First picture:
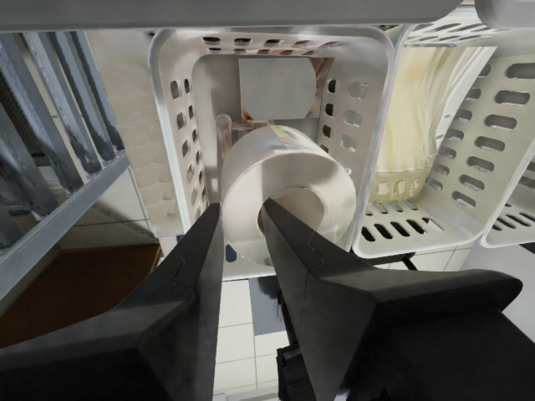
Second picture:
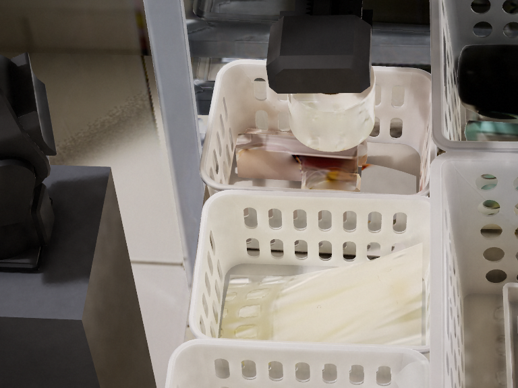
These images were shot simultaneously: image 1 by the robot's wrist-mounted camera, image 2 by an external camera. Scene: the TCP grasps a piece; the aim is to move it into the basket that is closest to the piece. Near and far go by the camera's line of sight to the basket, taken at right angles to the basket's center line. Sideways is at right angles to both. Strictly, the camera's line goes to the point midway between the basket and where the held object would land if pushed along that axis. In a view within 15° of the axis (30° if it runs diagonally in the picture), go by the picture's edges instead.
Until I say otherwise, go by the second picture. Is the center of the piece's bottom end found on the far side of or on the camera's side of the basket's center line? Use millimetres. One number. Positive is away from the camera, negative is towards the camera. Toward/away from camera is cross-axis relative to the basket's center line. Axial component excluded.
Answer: 3.1

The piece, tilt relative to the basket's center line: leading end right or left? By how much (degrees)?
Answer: right, 1.0°

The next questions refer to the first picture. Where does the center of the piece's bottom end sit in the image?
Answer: (273, 177)

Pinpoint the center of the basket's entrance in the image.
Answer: (277, 184)

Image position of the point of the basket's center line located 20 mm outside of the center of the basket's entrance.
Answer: (285, 200)

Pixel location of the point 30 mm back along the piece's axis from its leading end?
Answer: (285, 203)

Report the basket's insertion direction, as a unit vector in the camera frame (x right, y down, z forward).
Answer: [-0.16, -0.49, 0.85]

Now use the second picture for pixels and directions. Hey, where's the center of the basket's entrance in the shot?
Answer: (321, 125)

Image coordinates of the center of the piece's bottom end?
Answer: (331, 118)

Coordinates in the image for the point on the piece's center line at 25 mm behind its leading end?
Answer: (331, 94)

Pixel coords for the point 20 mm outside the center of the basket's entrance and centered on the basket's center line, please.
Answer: (321, 106)

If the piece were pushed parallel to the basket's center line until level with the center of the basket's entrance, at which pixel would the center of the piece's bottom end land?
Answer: (331, 122)

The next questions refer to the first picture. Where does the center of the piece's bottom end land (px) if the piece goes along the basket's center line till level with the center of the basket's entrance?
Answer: (272, 174)
